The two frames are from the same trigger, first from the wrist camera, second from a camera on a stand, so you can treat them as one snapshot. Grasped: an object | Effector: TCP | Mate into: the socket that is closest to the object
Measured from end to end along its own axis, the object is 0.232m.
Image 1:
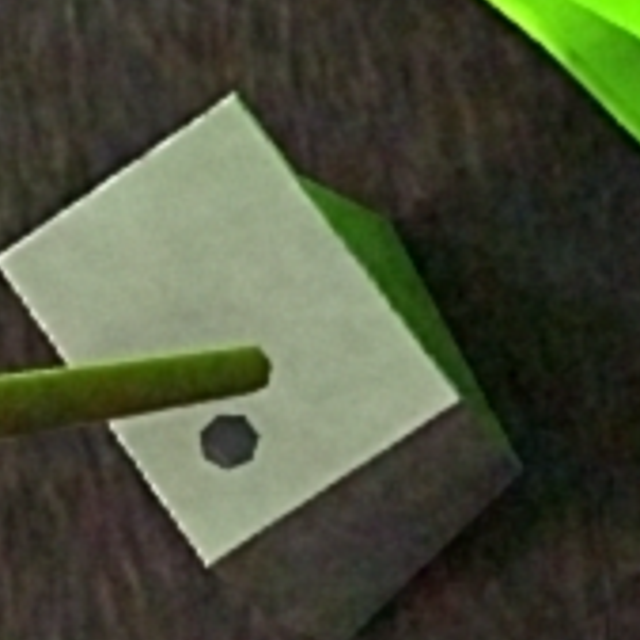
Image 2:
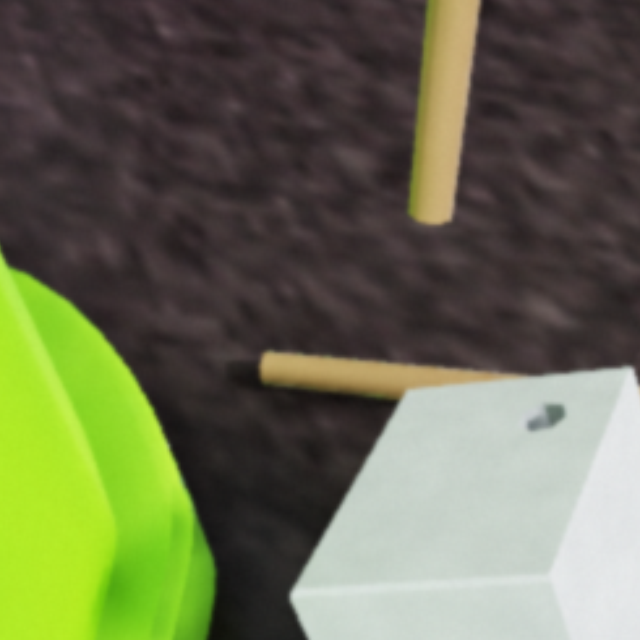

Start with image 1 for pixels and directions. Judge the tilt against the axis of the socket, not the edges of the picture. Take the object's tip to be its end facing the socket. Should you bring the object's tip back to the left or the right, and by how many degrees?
The left, 17.8°

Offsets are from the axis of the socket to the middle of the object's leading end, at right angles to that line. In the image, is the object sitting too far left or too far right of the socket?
Right

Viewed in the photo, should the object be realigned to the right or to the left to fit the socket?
Left

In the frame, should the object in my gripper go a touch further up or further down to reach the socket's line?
down

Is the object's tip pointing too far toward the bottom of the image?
No

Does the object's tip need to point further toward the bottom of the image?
Yes
